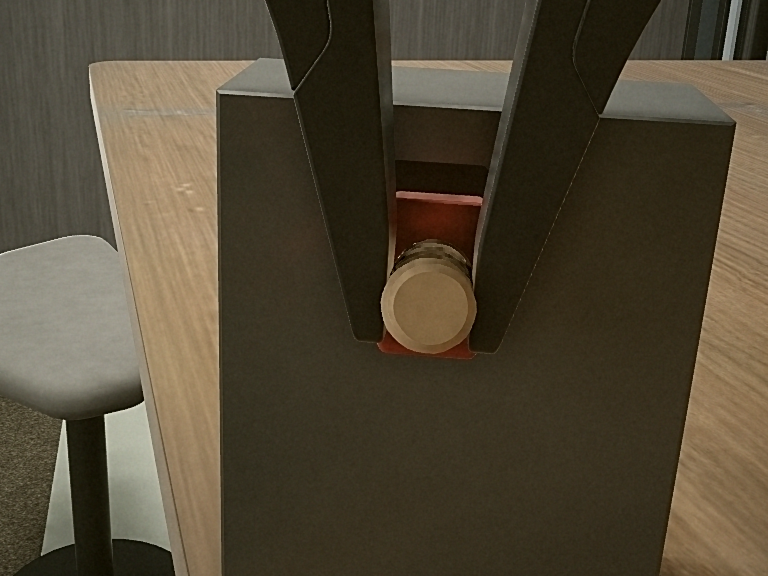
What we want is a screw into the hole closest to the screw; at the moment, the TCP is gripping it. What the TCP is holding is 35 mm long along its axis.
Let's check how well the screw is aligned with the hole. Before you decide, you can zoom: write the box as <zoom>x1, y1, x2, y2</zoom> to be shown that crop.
<zoom>260, 10, 690, 440</zoom>
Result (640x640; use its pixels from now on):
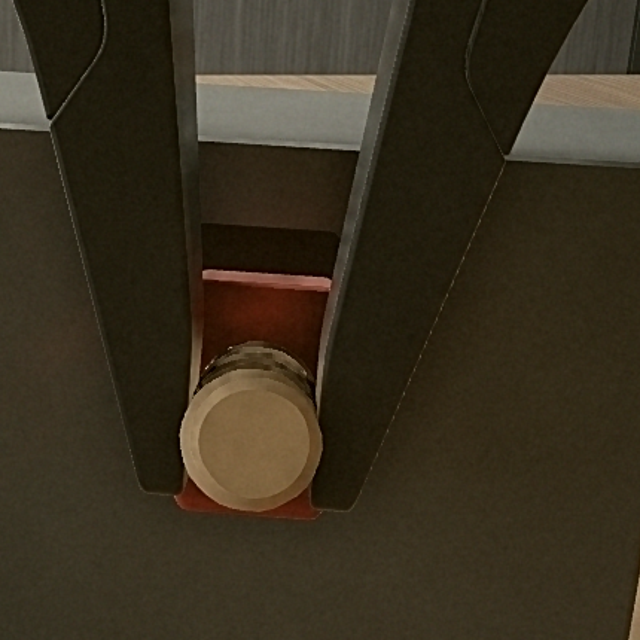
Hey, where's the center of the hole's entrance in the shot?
(255, 347)
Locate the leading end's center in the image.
(258, 382)
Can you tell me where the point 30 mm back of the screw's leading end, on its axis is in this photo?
(251, 435)
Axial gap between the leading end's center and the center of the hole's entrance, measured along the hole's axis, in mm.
4.5 mm
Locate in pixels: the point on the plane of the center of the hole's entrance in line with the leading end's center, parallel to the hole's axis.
(260, 369)
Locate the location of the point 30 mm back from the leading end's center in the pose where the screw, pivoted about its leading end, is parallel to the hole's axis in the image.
(246, 493)
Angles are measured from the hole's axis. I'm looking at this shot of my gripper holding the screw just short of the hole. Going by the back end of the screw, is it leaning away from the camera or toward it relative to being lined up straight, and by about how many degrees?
Toward the camera, 10°
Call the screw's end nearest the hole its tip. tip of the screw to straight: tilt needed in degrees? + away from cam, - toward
-10°
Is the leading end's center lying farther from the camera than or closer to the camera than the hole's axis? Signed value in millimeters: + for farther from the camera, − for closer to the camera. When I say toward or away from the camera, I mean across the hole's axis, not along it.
2.5
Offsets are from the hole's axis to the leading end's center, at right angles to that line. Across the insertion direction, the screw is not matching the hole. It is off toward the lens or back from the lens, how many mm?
Back from the lens, 2.5 mm.
